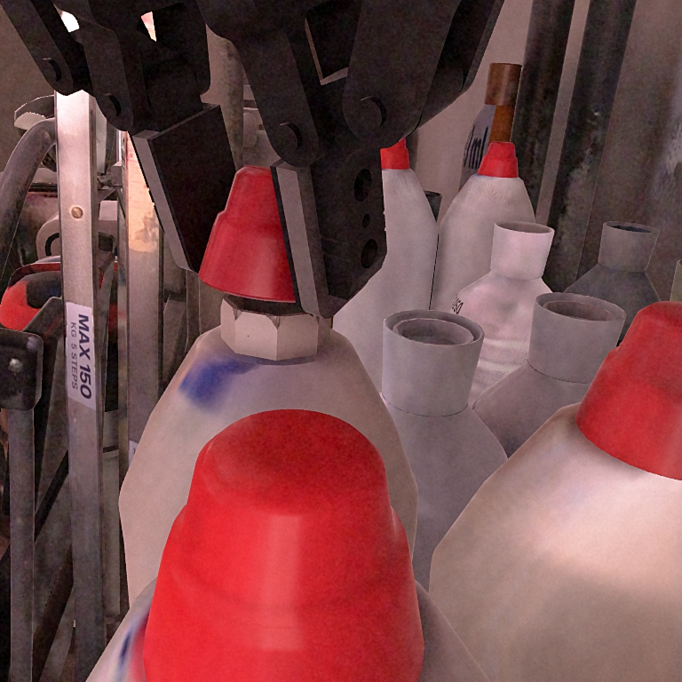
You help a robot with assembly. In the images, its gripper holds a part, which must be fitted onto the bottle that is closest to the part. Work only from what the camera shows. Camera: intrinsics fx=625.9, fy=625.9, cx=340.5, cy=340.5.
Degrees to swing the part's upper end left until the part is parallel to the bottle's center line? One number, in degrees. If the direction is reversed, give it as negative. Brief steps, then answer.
Lower end at (268, 284)
10 mm back along its center line: (272, 245)
If it were straight, that would be at (269, 245)
The difference has a component of 3.0 px right
At about 4.07 px/mm, that's 3.0 / 4.07 = 0.7 mm
Its upper end leans asin(0.7 / 10) = 4° that way, so its lower end points left
Answer: 4

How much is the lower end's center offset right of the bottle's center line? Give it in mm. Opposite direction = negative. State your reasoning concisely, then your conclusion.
Lower end at (268, 284), bottle at (277, 297)
Gap along the axis ≈ 4.5 mm
Pushed straight on, it lands at (268, 301)
Its miss has a component of 8.5 px left
Scale that way ≈ 3.9 px/mm
Offset = 8.5 / 3.9 = 2.2 mm
Answer: -2.2

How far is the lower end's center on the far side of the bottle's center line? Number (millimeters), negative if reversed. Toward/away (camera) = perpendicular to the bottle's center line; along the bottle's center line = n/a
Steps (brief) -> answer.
Lower end at (268, 284), bottle at (277, 297)
Gap along the axis ≈ 4.5 mm
Pushed straight on, it lands at (268, 301)
Its miss has a component of 3.8 px closer to the camera
Scale that way ≈ 1.26 px/mm
Offset = 3.8 / 1.26 = 3.0 mm
Answer: -3.0

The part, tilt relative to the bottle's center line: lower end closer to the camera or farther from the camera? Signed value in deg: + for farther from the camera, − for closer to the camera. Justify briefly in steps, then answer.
If it were straight, the part would be seen about 72° from end-on
It's seen about 77° from end-on
Its upper end leans 77 - 72 = 5° farther from the camera, so its lower end points closer to the camera
Answer: -5
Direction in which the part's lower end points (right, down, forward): [-0.13, 0.94, 0.30]
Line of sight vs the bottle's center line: 71°
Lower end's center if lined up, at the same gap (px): (277, 281)
